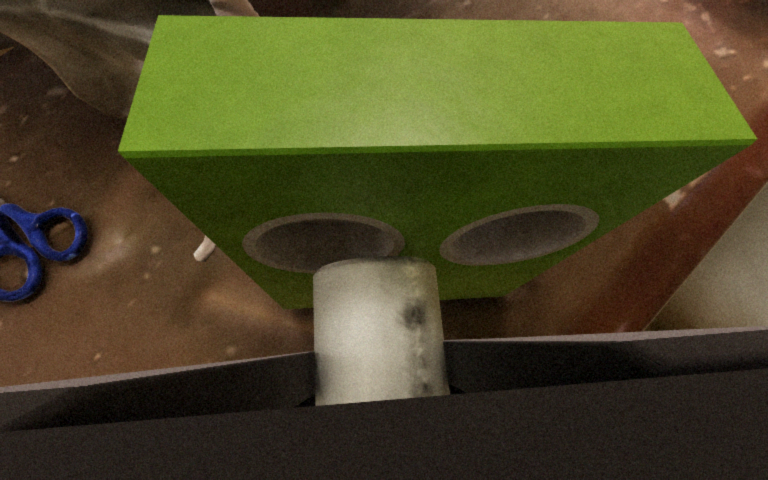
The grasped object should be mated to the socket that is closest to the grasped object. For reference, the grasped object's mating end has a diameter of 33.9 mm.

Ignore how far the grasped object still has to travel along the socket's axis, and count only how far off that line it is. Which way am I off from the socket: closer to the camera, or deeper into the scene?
Deeper into the scene.

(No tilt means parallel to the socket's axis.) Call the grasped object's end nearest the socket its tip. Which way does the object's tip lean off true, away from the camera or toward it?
Toward

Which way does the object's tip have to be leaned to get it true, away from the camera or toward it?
Away

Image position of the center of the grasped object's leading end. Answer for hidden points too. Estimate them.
[374, 268]

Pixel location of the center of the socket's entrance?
[326, 249]

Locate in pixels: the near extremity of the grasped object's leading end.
[378, 255]

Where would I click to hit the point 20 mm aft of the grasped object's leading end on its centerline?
[379, 342]

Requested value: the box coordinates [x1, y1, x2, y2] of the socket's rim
[255, 219, 393, 270]

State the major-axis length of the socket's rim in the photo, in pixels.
138

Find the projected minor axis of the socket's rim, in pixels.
52

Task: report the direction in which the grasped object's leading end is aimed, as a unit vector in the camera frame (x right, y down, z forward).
[-0.07, -0.96, 0.26]

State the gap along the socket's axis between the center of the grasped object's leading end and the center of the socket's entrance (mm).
3

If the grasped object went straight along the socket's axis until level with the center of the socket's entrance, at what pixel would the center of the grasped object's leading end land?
[373, 258]

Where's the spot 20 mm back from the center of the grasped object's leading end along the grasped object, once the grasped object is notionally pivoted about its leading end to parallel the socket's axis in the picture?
[379, 342]
